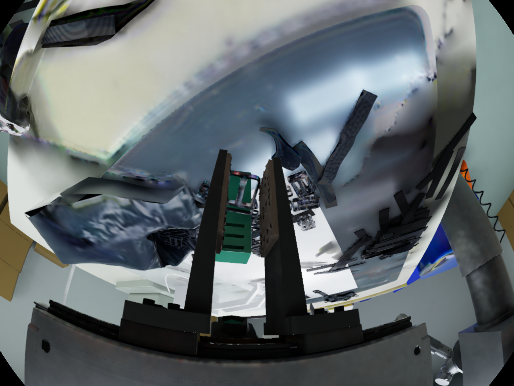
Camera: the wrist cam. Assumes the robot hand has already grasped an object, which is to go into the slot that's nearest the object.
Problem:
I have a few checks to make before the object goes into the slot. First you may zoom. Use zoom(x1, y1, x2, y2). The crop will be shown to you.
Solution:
zoom(190, 160, 300, 270)
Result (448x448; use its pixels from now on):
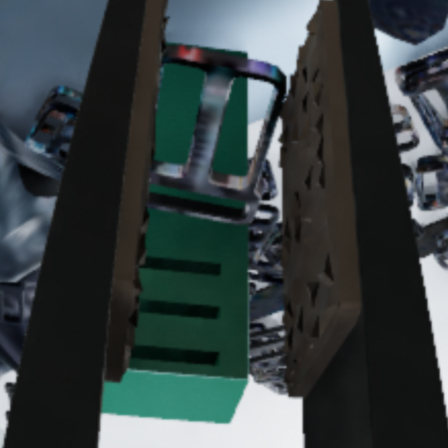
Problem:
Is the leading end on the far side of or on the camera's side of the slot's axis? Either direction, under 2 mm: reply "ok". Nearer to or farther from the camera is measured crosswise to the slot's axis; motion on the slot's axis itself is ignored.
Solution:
ok
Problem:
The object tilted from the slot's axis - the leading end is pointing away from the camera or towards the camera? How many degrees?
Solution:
1° towards
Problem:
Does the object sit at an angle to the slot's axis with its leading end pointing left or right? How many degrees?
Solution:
0°
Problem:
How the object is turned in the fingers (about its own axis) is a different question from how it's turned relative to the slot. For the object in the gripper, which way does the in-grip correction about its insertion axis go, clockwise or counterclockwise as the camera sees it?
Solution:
counterclockwise
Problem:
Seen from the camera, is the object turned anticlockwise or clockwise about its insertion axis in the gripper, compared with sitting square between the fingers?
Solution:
Clockwise
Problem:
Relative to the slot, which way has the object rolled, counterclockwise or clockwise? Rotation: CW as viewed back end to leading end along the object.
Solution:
clockwise
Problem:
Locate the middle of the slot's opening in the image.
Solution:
[164, 308]
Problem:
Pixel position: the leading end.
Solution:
[189, 211]
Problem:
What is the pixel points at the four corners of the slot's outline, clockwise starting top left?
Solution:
[110, 295], [220, 306], [219, 319], [108, 308]
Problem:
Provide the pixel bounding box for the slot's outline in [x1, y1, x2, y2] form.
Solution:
[108, 295, 220, 319]
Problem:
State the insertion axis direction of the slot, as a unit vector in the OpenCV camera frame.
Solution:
[-0.20, 0.64, 0.74]
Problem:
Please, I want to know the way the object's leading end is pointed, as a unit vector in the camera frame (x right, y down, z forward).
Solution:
[-0.20, 0.65, 0.73]
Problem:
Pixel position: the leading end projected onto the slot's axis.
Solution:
[183, 211]
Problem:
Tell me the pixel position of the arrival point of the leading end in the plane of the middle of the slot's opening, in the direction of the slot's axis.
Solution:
[169, 307]
